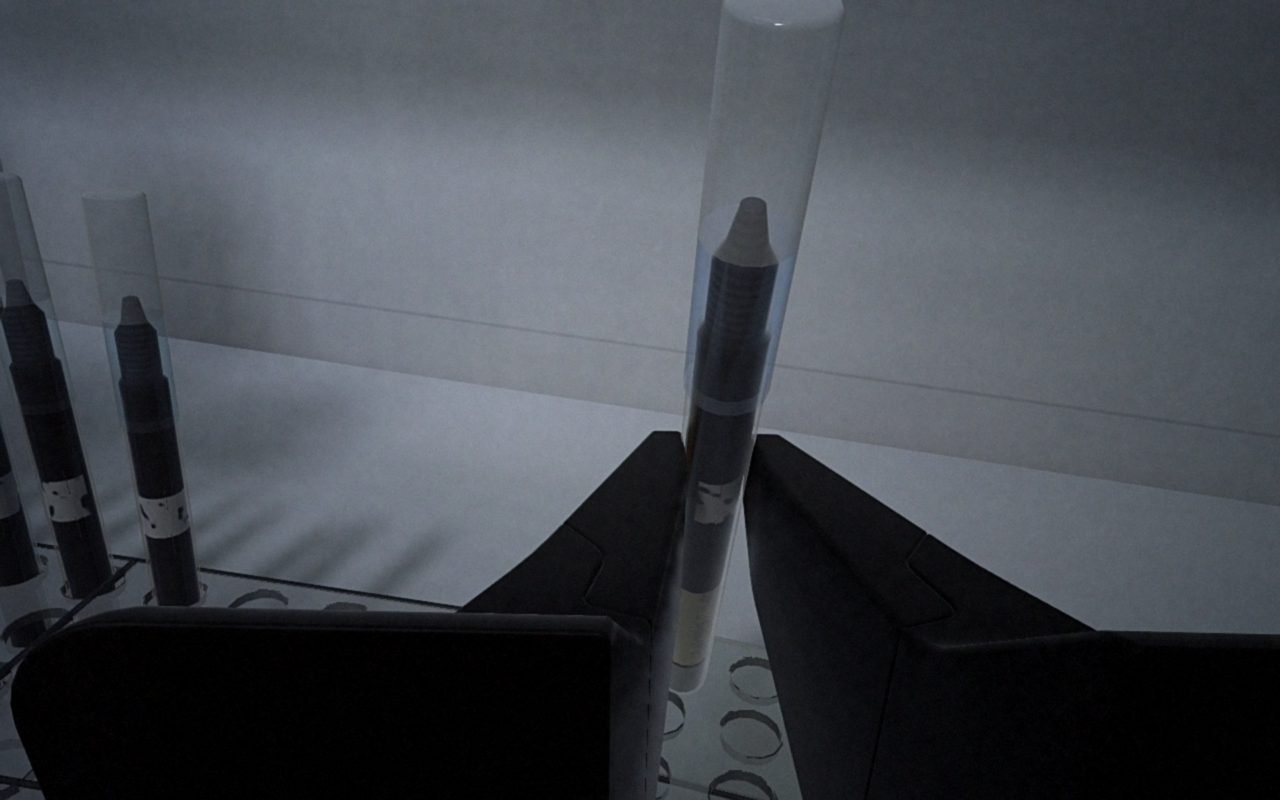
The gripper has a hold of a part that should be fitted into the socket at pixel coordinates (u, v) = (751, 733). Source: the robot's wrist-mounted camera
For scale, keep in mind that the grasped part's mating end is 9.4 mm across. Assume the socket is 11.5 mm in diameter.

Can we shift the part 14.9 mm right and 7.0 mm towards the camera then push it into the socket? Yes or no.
No. Swing the part's back end 2 degrees left and 25 degrees away from the camera, pivoting on its bottom. Then make that move, and guide it straight in.

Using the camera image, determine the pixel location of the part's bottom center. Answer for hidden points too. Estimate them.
(682, 671)

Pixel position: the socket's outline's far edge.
(753, 710)

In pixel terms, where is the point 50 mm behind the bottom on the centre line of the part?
(702, 540)

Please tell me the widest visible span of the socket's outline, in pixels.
62 px

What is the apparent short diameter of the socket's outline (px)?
45 px

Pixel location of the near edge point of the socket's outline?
(749, 757)

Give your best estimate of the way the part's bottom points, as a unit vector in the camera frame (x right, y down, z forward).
[-0.02, 0.66, 0.75]

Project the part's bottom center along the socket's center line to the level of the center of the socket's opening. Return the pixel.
(680, 692)

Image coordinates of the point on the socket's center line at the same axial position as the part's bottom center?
(754, 712)
